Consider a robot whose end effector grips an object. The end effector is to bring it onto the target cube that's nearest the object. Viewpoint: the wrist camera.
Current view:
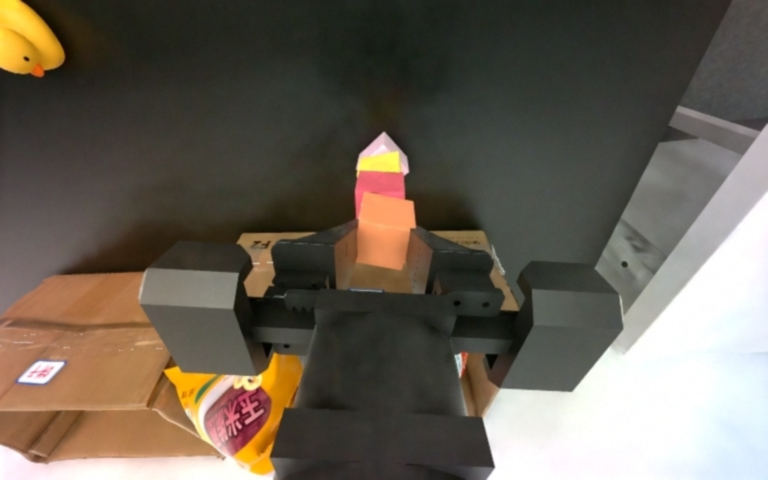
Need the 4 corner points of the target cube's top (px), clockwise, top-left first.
(354, 191), (405, 193), (401, 234), (356, 233)

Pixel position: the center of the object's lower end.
(383, 215)

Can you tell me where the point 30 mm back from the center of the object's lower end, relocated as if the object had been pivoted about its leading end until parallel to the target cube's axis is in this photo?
(382, 242)

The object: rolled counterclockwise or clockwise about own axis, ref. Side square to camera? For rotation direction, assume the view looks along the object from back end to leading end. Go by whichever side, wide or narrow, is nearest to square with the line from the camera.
Clockwise

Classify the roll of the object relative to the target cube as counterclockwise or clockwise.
Clockwise

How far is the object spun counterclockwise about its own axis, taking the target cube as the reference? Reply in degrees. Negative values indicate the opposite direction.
-11

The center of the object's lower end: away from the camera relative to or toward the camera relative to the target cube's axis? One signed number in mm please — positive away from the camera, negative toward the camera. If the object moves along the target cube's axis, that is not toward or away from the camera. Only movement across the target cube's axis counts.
-0.2

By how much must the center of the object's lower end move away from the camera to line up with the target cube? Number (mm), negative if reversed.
0.2

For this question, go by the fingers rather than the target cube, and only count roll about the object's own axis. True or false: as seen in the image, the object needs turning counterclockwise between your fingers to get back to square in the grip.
True

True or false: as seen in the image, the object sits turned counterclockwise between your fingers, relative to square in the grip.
False

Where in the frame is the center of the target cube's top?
(379, 214)

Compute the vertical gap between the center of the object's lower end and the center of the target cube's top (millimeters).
2.1 mm

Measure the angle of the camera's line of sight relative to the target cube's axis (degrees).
34°

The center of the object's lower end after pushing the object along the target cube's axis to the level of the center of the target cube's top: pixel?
(383, 214)

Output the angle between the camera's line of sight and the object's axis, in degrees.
35°

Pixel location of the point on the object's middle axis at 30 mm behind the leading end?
(382, 242)

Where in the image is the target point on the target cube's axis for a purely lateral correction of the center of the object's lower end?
(379, 215)

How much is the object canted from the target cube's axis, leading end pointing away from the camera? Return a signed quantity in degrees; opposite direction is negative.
-1

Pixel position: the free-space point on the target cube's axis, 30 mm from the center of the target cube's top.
(378, 240)

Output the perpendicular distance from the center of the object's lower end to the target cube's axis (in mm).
3.0 mm
